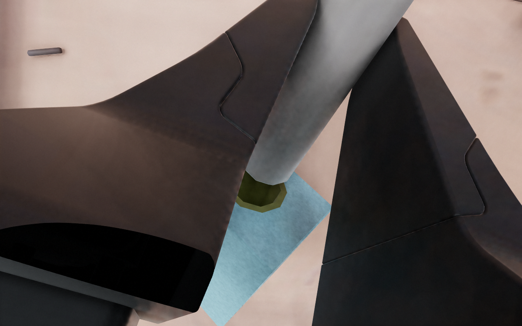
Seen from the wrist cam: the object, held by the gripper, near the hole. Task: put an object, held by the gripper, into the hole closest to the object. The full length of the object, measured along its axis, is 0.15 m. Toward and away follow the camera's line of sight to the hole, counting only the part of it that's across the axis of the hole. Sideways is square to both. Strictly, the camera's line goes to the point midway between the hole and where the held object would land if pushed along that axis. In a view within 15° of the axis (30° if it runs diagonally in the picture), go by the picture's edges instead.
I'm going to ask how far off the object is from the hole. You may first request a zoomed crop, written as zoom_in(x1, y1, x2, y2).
zoom_in(130, 0, 440, 310)
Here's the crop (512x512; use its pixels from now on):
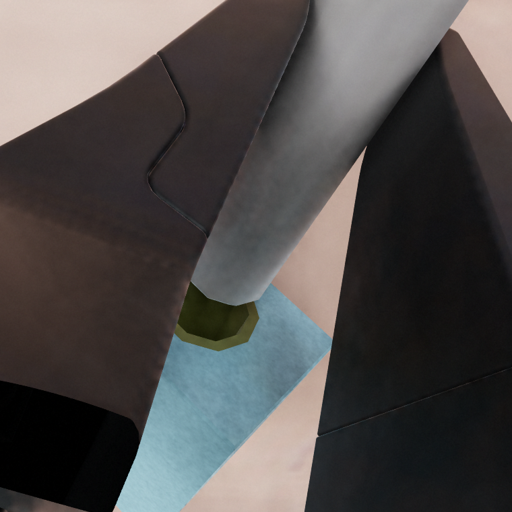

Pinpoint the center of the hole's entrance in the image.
(205, 301)

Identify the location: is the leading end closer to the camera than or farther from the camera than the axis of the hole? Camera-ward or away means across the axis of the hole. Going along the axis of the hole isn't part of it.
Farther

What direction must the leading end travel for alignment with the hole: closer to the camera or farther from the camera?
Closer

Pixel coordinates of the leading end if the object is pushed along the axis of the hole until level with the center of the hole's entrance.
(211, 292)

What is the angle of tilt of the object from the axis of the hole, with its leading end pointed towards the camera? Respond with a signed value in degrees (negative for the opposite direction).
-1

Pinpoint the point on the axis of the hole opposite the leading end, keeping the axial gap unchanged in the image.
(215, 285)

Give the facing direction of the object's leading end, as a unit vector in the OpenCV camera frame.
[-0.36, 0.62, 0.70]

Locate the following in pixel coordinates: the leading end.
(220, 276)

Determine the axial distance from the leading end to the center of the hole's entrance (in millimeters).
5.0
